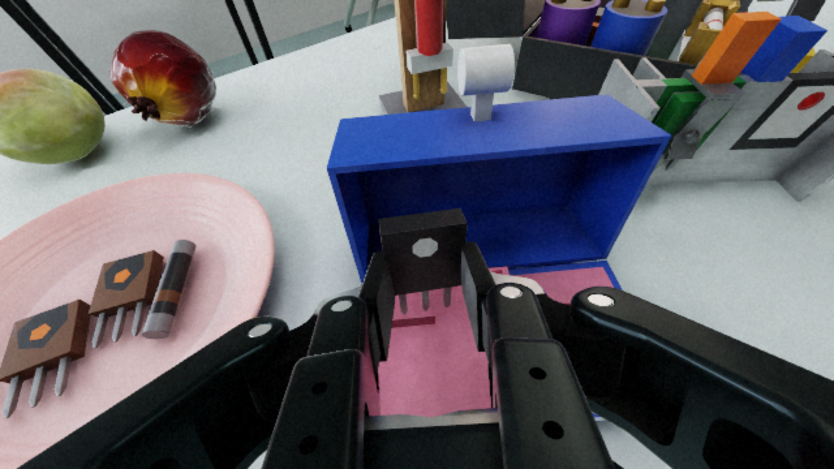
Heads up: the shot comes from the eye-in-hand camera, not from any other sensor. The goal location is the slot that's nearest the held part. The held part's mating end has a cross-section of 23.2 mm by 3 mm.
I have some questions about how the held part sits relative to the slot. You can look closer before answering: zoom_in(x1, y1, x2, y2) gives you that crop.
zoom_in(360, 180, 550, 370)
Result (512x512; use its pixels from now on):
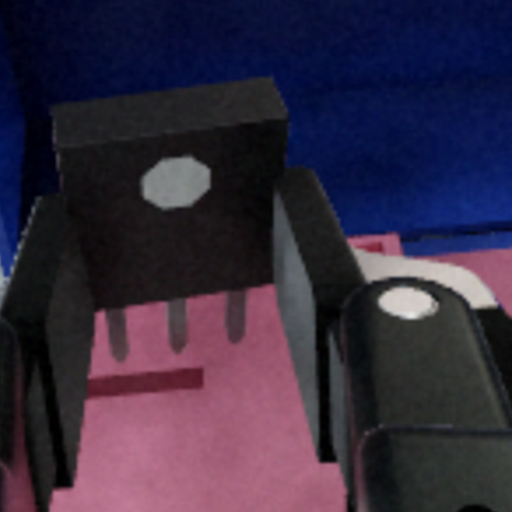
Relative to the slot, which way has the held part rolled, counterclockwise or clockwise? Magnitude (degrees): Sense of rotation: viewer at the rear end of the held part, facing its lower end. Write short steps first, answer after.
Across its lower end, its midline runs from [116, 361] to [239, 341]
Matched to the slot, that would run from [115, 356] to [240, 346]
So it's rolled about 5° counterclockwise
Answer: Counterclockwise, 5°
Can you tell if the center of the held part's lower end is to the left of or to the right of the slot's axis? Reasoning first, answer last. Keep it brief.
Lower end at [178, 351], slot at [138, 383]
Gap along the axis ≈ 13.0 mm
Pushed straight in, it lands at [180, 379]
Its miss has a component of 41.4 px right
Scale that way ≈ 5.38 px/mm
Offset = 41.4 / 5.38 = 7.7 mm
Answer: Right
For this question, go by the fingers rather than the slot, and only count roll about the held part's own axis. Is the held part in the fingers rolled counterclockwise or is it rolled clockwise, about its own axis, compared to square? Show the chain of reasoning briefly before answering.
Across its lower end, its midline runs from [116, 361] to [239, 341]
Square in the fingers, that would run from [115, 354] to [240, 348]
So it's rolled about 7° counterclockwise
Answer: Counterclockwise
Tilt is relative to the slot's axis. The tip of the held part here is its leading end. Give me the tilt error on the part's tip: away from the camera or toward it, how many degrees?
Toward the camera, 11°
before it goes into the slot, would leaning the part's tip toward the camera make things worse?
yes
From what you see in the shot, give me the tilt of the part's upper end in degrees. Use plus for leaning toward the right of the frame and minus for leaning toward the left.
2°
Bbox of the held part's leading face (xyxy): [115, 337, 240, 366]
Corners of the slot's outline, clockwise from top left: [71, 378], [204, 366], [206, 388], [72, 400]
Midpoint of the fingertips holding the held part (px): [179, 238]
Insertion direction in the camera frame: [0.05, 0.60, 0.80]
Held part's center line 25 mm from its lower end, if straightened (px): [173, 284]
